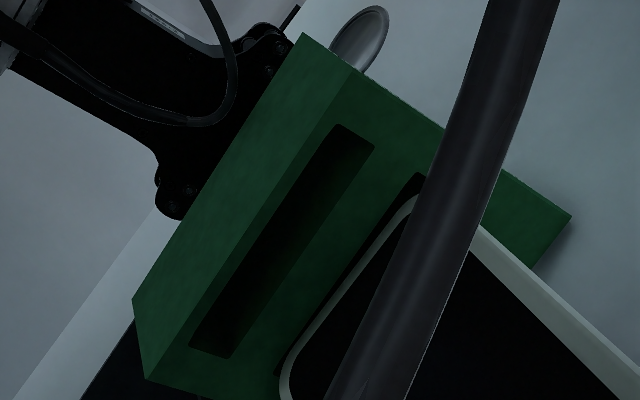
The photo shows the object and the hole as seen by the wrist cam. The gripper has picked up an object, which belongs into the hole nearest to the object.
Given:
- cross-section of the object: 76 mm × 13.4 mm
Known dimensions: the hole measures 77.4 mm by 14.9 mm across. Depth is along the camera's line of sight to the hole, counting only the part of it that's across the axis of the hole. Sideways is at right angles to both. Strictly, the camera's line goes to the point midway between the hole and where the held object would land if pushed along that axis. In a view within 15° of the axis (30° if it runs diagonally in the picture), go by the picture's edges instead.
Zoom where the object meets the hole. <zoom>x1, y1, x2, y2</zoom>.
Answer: <zoom>180, 70, 510, 400</zoom>
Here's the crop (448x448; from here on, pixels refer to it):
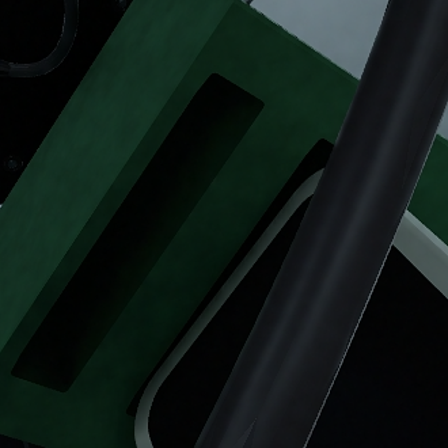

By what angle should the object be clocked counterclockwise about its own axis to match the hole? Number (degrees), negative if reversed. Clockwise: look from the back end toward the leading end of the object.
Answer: +2.3

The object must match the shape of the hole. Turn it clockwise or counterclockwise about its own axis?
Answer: Counterclockwise

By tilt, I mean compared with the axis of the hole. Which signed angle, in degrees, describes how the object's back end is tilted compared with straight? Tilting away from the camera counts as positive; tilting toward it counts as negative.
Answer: -4.5°

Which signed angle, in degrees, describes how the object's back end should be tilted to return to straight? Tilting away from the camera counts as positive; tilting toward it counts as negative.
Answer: +4.5°

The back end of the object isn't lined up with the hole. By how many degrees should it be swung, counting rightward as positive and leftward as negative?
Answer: +1.9°

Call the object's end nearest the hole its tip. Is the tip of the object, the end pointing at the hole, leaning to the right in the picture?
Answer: Yes

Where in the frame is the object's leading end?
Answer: (243,295)

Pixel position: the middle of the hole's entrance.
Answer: (242,291)

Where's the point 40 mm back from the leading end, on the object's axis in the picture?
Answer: (312,405)

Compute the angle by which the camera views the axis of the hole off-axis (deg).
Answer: 40.6°

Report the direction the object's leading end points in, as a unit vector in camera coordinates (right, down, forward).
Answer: [-0.27, -0.39, 0.88]

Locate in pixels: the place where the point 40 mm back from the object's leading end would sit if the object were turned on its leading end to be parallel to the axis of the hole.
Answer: (325,411)

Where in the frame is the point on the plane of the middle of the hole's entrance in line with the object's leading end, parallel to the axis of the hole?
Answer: (241,293)

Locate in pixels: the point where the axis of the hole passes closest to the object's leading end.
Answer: (243,293)
